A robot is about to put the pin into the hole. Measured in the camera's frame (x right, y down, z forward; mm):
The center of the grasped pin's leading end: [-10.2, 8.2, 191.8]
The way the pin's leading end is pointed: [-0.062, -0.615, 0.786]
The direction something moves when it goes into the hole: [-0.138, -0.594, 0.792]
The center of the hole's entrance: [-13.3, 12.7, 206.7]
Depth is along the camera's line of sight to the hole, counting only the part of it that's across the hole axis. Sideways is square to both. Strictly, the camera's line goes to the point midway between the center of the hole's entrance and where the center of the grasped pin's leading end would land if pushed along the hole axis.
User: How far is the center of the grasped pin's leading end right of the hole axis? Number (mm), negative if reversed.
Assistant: 2.7
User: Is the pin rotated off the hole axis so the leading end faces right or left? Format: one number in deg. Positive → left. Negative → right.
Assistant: -4.4
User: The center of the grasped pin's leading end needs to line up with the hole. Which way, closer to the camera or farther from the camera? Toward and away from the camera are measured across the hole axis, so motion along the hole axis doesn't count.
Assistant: Farther
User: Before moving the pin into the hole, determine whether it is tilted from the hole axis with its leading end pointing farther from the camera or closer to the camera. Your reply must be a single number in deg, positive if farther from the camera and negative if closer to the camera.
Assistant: -0.8
